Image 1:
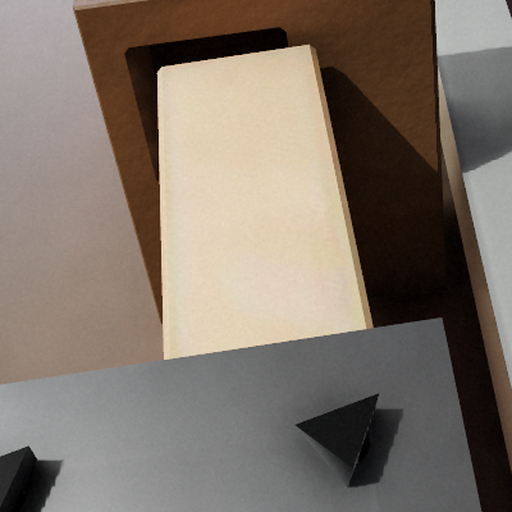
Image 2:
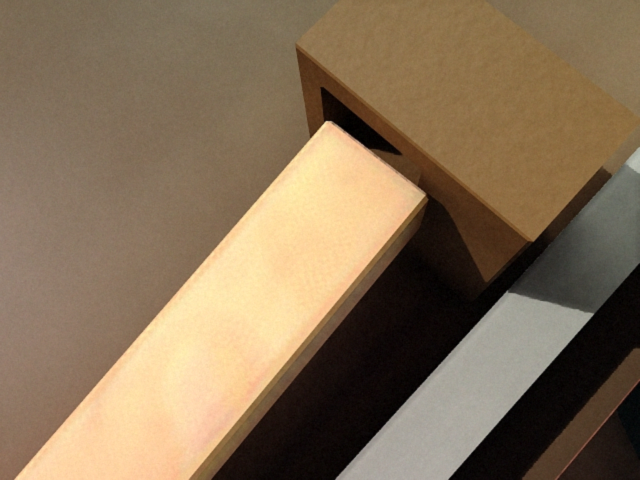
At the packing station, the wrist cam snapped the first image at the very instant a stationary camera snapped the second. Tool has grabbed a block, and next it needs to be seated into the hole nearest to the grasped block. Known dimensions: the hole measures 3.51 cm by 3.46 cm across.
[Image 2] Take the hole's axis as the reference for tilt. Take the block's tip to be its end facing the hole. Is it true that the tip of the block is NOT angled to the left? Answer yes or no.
no
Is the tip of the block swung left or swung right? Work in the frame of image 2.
It's swung left.
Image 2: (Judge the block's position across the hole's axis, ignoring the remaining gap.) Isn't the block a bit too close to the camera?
No
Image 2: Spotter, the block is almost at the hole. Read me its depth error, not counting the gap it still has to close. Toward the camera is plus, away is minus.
-0.8 mm
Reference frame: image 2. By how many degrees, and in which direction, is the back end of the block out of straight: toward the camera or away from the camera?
2°, away from the camera
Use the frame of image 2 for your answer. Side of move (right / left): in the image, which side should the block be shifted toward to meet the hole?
Left
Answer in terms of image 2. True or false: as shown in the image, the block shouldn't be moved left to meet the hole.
False
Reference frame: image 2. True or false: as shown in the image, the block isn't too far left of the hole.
True
